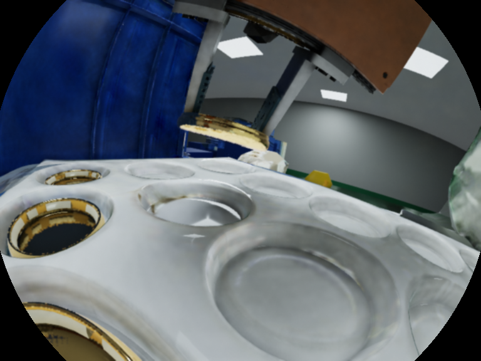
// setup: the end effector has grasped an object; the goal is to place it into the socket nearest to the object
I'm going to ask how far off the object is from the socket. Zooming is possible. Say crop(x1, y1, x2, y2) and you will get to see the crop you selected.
crop(90, 20, 360, 290)
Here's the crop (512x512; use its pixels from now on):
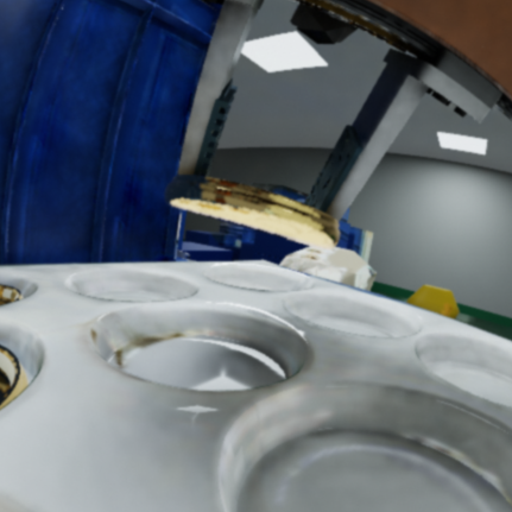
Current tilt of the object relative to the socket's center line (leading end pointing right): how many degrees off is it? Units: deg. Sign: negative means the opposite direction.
-8
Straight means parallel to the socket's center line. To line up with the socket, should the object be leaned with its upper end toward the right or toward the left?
Its upper end should be leaned toward the left.
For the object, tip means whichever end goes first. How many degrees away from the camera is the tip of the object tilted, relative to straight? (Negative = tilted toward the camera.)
-2°
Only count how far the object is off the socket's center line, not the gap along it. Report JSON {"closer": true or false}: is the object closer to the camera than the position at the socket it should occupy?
{"closer": false}
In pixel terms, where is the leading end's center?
(248, 227)
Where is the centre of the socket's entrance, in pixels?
(201, 332)
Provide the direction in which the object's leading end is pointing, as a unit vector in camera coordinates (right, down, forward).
[-0.28, 0.94, 0.18]
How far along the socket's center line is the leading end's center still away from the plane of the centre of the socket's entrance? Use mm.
40.9 mm
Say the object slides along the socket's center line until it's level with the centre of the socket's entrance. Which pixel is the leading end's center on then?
(234, 330)
